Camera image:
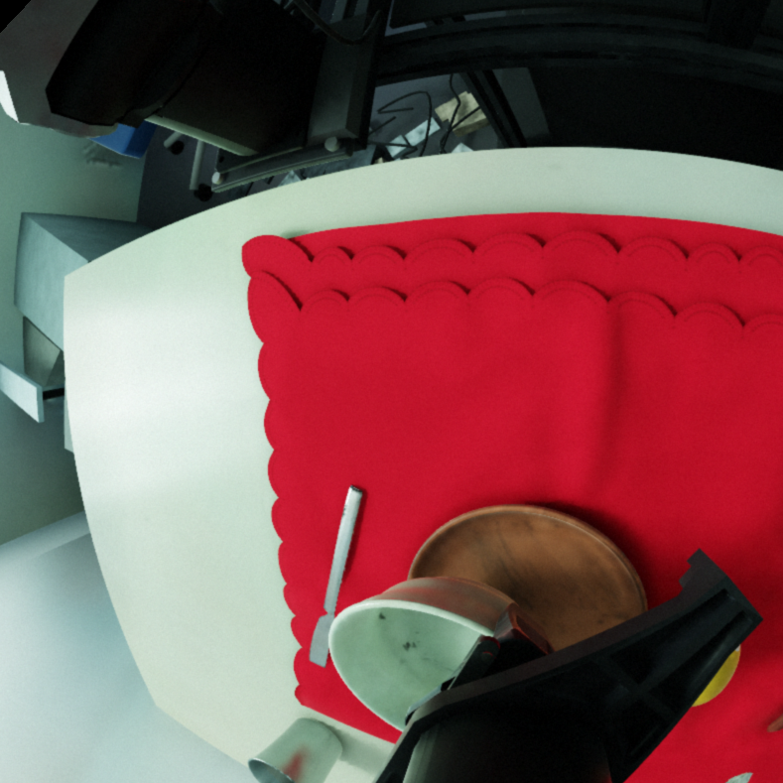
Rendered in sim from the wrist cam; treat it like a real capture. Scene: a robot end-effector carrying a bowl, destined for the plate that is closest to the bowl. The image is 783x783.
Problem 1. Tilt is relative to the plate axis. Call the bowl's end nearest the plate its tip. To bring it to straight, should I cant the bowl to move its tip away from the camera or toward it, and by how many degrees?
Tip away from the camera, 9°
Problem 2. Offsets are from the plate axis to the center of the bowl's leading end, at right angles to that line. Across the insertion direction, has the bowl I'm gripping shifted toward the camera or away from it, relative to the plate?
It has shifted away from the camera.
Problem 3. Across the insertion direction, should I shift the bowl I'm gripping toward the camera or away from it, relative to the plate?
I should shift it toward the camera.
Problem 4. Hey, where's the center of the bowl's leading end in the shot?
(467,630)
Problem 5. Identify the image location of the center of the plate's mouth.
(520,622)
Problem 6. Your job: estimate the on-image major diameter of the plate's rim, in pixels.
236 px
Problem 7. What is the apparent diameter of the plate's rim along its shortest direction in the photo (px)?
190 px
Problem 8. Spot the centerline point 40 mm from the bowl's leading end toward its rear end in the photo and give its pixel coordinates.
(442,681)
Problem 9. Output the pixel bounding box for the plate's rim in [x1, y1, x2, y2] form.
[411, 511, 642, 705]
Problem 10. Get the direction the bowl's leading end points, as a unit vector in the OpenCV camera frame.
[0.31, -0.38, 0.87]
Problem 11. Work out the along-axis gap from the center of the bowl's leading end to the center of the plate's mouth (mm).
13.4 mm
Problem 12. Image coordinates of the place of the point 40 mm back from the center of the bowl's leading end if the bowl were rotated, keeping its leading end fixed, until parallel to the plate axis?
(443,673)
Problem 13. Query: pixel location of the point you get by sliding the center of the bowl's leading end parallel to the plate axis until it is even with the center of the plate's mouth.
(473,617)
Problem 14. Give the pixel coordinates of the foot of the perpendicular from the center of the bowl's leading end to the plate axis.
(516,636)
